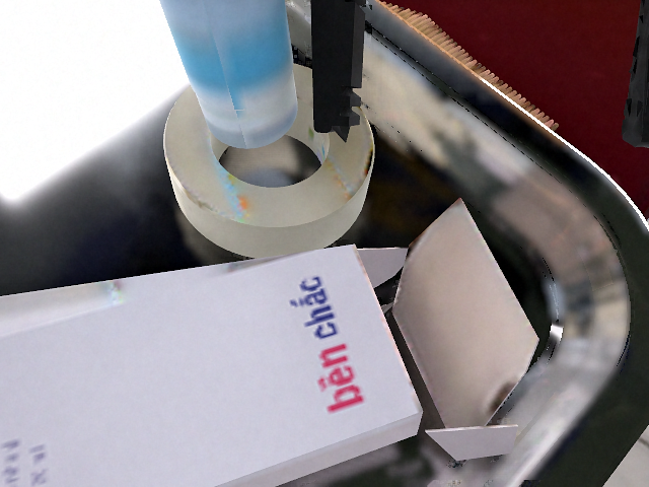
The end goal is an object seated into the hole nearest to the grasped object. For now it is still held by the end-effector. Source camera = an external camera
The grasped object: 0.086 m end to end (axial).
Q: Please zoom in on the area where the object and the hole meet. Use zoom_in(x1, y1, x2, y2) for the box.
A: zoom_in(90, 0, 400, 310)
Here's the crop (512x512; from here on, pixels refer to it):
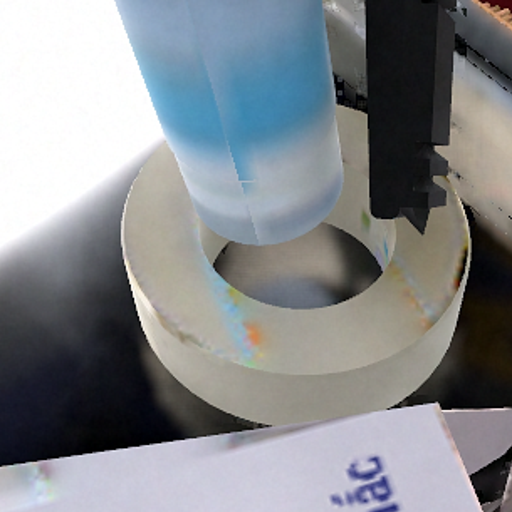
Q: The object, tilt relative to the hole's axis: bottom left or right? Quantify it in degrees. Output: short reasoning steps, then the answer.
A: Bottom at (267, 181)
30 mm back along its center line: (227, 24)
If it were straight, that would be at (257, 14)
The difference has a component of 30.6 px left
At about 8.86 px/mm, that's 30.6 / 8.86 = 3.5 mm
Its top leans asin(3.5 / 30) = 7° that way, so its bottom points right
Answer: Right, 7°
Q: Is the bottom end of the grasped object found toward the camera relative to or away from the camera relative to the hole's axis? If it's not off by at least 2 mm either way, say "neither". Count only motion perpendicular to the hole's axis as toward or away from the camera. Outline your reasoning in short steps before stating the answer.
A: Bottom at (267, 181), hole at (297, 226)
Gap along the axis ≈ 2.9 mm
Pushed straight in, it lands at (267, 193)
Its miss has a component of 33.6 px away from the camera
Scale that way ≈ 5.78 px/mm
Offset = 33.6 / 5.78 = 5.8 mm
Answer: Away
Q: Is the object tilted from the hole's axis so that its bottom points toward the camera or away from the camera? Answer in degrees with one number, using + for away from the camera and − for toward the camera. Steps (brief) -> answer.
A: Bottom at (267, 181)
30 mm back along its center line: (227, 24)
If it were straight, that would be at (257, 14)
The difference has a component of 8.1 px toward the camera
At about 6.42 px/mm, that's 8.1 / 6.42 = 1.3 mm
Its top leans asin(1.3 / 30) = 2° that way, so its bottom points away from the camera
Answer: 2
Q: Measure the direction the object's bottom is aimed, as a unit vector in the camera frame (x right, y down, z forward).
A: [0.05, 0.41, 0.91]
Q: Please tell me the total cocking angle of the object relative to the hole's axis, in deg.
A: 7°
